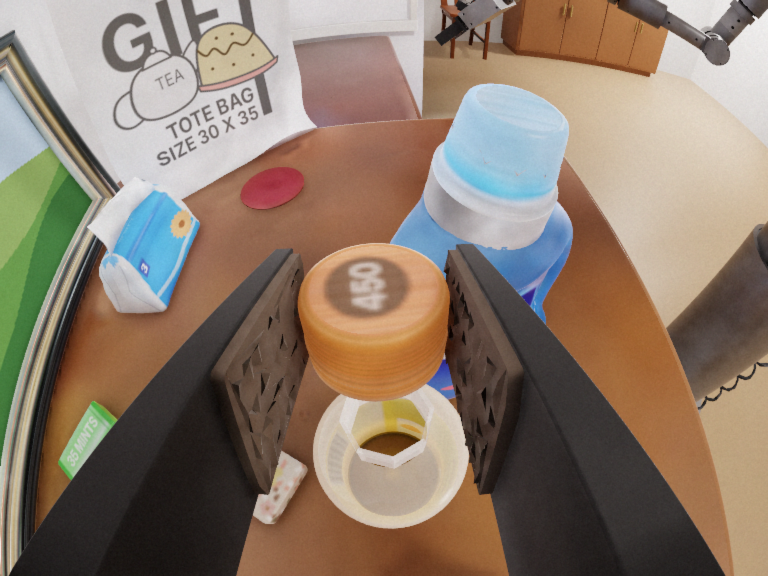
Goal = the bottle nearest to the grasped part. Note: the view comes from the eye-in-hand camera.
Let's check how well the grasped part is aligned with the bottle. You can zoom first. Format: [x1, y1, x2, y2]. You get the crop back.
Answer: [220, 250, 530, 560]
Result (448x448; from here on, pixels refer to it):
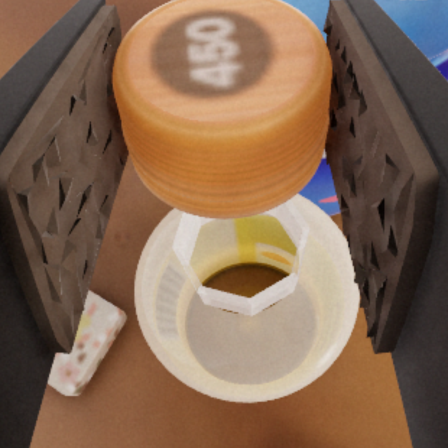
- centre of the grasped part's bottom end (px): (226, 134)
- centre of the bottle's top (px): (241, 238)
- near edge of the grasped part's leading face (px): (236, 220)
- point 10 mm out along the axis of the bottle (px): (239, 223)
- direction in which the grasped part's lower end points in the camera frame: [0.04, 0.73, 0.68]
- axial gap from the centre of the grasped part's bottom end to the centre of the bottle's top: 22.4 mm
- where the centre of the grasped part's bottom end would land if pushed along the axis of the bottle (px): (232, 185)
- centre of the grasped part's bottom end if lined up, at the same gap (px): (237, 199)
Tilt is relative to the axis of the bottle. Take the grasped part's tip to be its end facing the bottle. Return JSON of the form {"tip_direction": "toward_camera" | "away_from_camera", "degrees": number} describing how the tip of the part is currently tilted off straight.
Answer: {"tip_direction": "toward_camera", "degrees": 11}
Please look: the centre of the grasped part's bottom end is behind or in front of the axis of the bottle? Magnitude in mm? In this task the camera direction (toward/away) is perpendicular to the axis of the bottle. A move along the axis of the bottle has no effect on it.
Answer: behind, 11.3 mm
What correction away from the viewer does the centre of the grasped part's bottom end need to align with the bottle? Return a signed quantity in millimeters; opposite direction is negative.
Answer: -11.3
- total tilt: 11°
